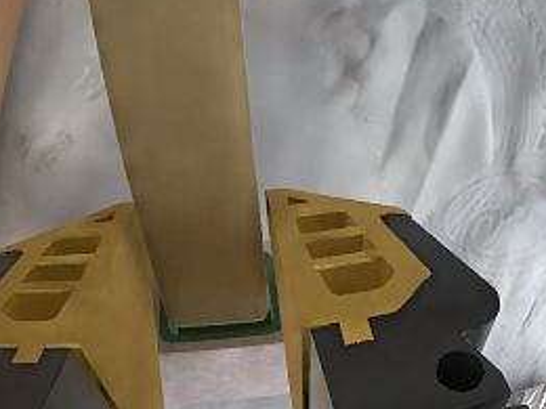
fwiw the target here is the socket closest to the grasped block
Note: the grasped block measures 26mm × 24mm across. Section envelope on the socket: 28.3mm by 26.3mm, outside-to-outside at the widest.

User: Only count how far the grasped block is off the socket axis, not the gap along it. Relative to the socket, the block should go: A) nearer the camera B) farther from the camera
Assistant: B
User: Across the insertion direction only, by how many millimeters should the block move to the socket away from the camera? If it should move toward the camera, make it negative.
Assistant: +3.9 mm
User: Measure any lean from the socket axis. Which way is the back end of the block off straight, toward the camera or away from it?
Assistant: Away from the camera, by 2°.
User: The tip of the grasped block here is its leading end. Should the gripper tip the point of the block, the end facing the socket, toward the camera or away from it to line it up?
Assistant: Away from it
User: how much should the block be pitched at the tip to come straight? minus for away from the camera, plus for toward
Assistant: -2°
